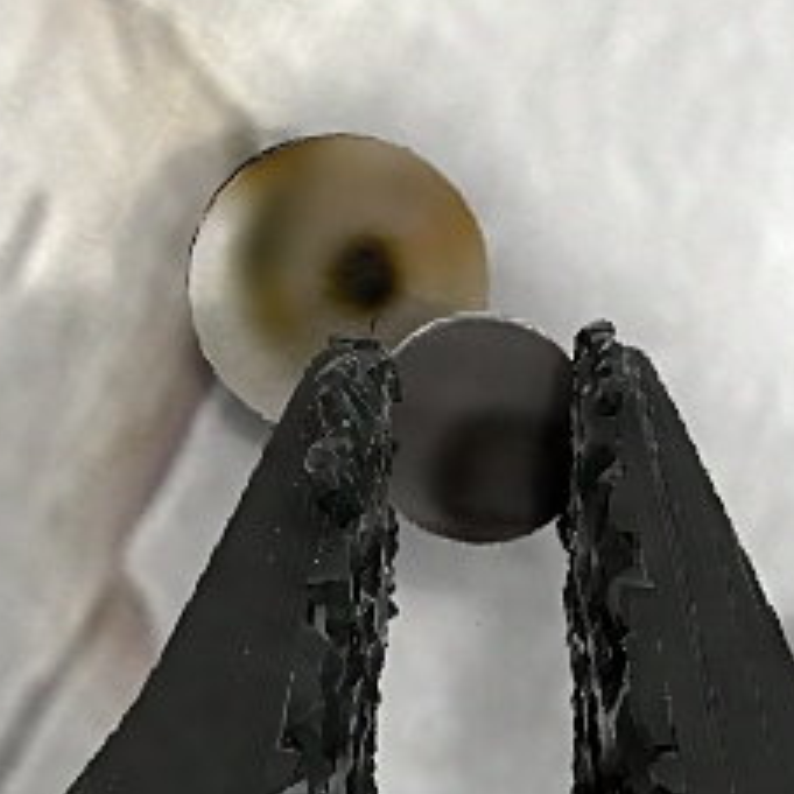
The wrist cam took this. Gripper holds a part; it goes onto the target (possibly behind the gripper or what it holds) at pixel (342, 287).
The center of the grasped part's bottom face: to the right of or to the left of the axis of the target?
right
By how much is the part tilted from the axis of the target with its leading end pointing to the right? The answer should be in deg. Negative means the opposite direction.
14
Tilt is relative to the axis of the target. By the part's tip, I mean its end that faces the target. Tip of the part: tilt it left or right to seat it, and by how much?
Left by 14°
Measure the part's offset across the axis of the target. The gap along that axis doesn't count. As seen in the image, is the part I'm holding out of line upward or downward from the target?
downward
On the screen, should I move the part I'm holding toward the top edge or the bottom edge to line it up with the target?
top
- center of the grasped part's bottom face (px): [480, 422]
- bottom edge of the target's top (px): [343, 438]
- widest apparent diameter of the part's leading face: 225 px
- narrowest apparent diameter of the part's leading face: 218 px
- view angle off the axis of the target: 10°
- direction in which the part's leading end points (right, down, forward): [0.07, 0.04, 1.00]
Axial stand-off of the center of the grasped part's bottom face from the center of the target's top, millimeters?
Can't tell exactly when looking along the axis: probably 0 to 8 mm. A look from the side would help.
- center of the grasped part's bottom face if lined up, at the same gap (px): [352, 295]
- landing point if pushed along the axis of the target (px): [463, 408]
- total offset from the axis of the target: 13.7 mm
